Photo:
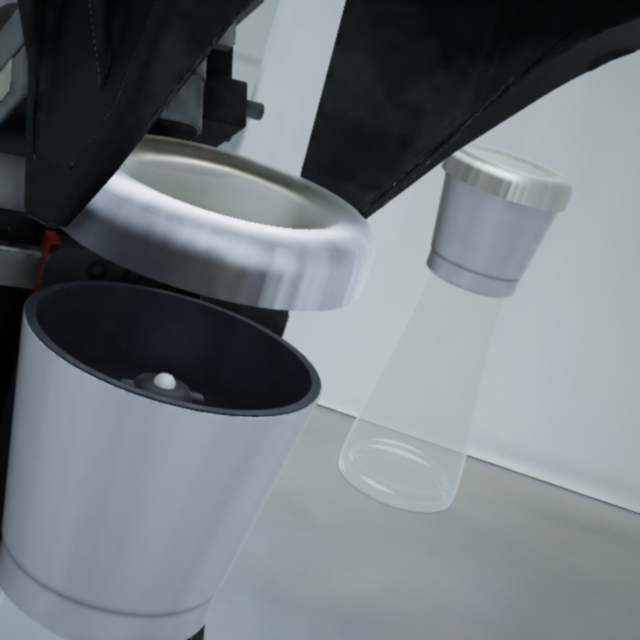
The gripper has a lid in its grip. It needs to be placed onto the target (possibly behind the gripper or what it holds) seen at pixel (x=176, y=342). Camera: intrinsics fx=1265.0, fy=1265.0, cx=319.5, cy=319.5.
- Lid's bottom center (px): (209,243)
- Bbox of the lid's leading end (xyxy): [50, 185, 361, 310]
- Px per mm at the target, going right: 5.0
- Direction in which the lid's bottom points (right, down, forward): [-0.29, 0.90, 0.31]
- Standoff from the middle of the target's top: 20 mm
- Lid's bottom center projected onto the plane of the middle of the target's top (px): (182,333)
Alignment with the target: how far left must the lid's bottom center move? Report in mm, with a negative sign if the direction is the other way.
1
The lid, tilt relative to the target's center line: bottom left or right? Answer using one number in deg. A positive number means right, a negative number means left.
1
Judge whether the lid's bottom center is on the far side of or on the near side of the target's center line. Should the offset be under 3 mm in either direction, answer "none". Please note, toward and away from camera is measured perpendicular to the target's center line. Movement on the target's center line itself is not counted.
Far side
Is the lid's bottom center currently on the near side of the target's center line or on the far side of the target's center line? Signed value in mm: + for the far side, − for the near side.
6
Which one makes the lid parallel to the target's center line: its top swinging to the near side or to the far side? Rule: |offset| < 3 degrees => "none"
none
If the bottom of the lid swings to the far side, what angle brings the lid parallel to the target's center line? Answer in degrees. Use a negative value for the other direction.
-1
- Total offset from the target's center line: 6 mm
